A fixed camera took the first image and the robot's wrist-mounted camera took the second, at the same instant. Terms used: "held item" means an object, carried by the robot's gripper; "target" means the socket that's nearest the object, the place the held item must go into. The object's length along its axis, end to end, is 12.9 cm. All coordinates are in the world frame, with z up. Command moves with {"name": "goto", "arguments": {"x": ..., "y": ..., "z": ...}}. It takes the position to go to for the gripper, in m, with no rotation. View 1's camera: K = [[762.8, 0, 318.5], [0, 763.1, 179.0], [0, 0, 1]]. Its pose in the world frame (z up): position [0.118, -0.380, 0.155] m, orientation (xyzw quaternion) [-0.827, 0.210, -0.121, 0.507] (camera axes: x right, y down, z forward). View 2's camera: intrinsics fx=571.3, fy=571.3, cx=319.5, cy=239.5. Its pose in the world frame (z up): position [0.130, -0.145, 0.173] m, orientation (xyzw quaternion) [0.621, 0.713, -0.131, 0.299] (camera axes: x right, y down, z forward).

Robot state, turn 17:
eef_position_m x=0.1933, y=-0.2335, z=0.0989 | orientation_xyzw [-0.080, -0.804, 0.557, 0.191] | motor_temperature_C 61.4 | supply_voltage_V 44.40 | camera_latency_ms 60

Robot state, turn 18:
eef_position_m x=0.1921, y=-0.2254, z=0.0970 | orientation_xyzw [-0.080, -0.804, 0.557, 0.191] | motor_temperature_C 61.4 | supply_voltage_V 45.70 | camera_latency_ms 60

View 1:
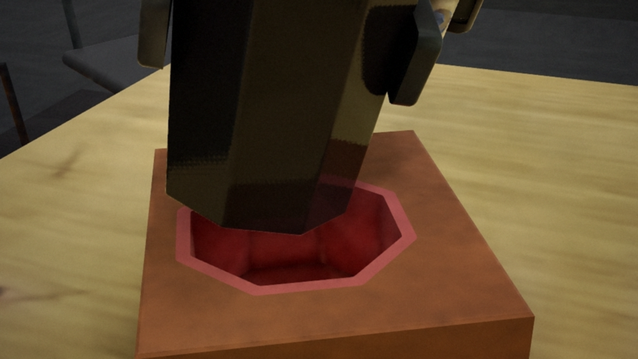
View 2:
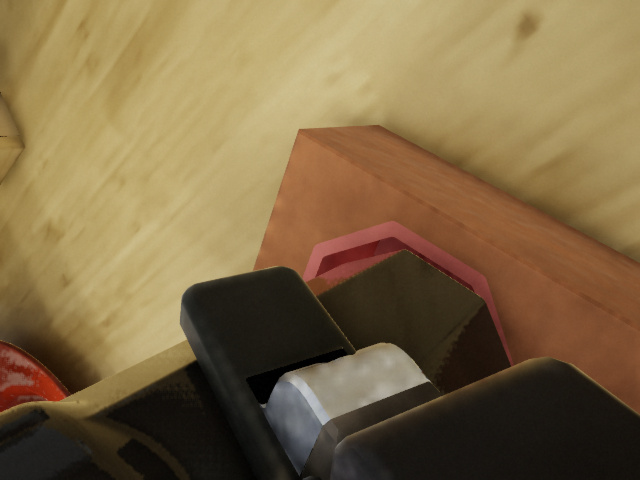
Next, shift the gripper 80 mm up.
{"name": "goto", "arguments": {"x": 0.1921, "y": -0.2254, "z": 0.1770}}
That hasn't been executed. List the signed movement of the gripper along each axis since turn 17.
x=-0.0012, y=0.0081, z=-0.0019
